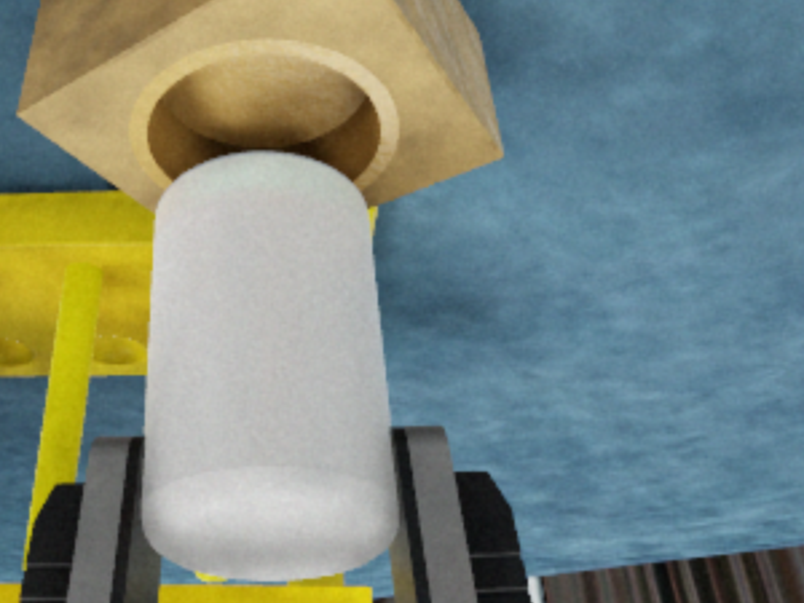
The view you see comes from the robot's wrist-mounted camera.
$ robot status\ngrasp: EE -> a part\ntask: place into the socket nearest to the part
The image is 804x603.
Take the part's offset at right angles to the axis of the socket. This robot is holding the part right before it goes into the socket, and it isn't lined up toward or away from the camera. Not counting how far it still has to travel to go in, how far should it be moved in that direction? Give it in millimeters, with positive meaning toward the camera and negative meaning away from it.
+15.0 mm

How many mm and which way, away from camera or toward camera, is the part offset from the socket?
15.0 mm away from the camera.

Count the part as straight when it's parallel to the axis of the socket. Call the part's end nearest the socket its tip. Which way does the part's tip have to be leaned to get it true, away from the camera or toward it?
Toward

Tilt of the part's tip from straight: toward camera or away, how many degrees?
Away, 4°

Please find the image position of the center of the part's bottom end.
[261, 223]

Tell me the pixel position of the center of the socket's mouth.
[263, 141]

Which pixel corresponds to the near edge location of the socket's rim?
[263, 54]

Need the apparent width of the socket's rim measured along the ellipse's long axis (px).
234 px

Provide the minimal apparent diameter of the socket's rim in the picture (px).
154 px

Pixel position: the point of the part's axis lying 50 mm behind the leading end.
[264, 515]

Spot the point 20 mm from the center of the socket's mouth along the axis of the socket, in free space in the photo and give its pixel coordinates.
[264, 247]

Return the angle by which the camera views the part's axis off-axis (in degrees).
51°

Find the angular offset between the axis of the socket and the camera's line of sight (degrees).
50°

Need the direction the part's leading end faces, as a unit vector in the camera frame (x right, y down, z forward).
[0.01, -0.80, 0.60]

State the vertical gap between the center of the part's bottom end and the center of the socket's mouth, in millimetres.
5.5 mm

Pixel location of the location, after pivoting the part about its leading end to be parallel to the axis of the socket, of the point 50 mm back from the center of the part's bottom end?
[262, 523]

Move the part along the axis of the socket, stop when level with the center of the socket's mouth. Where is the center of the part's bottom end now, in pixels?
[261, 198]
